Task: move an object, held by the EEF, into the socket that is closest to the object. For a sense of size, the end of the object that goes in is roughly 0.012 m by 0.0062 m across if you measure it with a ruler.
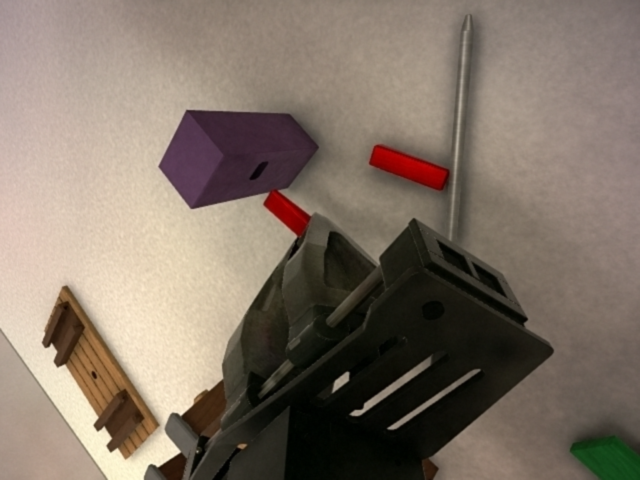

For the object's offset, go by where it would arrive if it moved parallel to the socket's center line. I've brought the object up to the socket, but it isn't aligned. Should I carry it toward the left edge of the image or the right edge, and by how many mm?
The right edge, 5 mm

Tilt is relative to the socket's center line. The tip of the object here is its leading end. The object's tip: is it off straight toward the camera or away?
Toward, by 9°.

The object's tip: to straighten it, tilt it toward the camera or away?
Away, by 9°.

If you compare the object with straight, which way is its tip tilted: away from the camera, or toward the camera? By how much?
Toward the camera, 9 degrees

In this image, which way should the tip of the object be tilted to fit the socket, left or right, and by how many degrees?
Right, 11 degrees

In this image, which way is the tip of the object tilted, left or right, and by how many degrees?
Left, 11 degrees

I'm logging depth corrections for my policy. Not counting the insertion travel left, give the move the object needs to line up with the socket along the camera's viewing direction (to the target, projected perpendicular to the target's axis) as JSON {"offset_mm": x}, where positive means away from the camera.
{"offset_mm": -5}
